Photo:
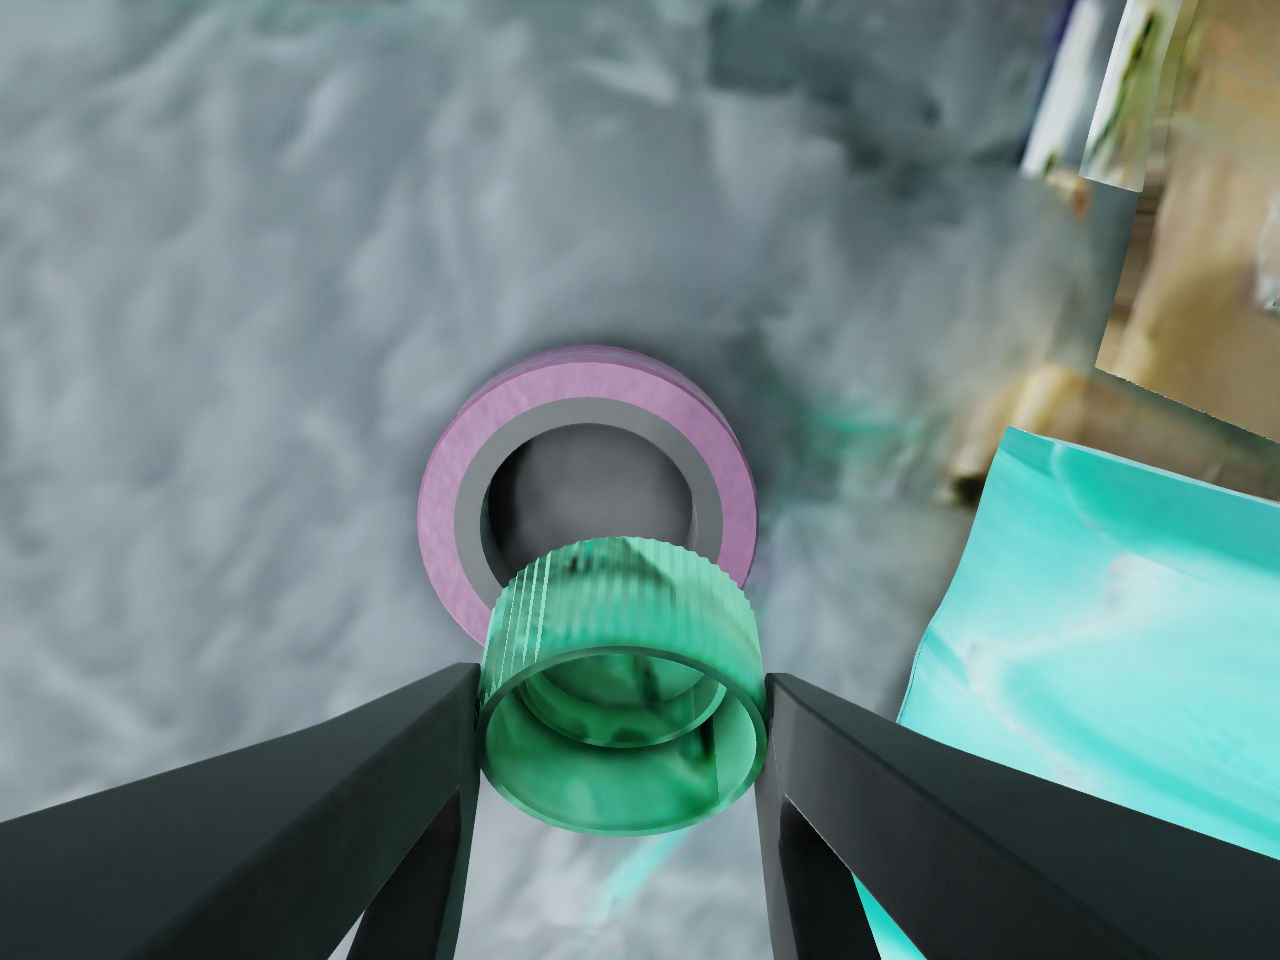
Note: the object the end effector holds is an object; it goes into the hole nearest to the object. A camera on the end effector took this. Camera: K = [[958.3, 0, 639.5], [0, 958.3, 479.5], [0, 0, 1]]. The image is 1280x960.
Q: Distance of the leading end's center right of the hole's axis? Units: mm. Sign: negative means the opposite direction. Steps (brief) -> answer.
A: Leading end at [623, 634], hole at [589, 529]
Gap along the axis ≈ 37.5 mm
Pushed straight in, it lands at [621, 528]
Its miss has a component of 32.1 px right
Scale that way ≈ 6.4 px/mm
Offset = 32.1 / 6.4 = 5.0 mm
Answer: 5.0

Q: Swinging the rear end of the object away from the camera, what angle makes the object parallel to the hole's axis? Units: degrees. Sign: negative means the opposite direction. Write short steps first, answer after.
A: Leading end at [623, 634]
10 mm back along its center line: [621, 698]
If it were straight, that would be at [624, 674]
The difference has a component of 26.4 px away from the camera
At about 8.18 px/mm, that's 26.4 / 8.18 = 3.2 mm
Its rear end leans asin(3.2 / 10) = 19° that way, so its leading end points toward the camera
Answer: -19

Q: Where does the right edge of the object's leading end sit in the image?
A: [755, 638]

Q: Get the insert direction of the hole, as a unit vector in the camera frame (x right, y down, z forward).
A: [-0.03, -0.29, 0.96]

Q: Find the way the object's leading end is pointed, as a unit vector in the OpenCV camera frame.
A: [0.00, -0.58, 0.82]
